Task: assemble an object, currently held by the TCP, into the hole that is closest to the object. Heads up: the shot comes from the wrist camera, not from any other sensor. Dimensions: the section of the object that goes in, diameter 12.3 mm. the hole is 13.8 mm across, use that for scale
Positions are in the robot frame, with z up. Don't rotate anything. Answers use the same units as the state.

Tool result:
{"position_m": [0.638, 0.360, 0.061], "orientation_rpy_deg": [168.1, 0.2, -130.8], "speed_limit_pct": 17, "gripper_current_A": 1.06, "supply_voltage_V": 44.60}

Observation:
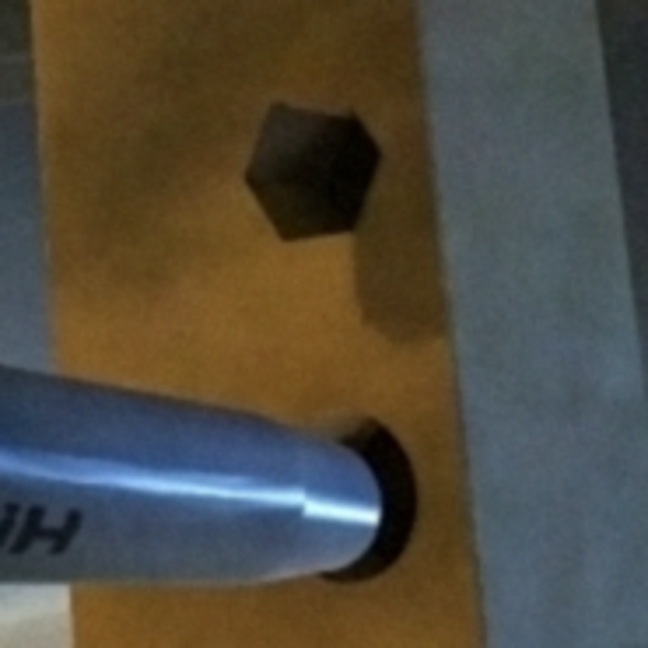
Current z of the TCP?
0.061

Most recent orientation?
[168.1, 0.2, -130.8]
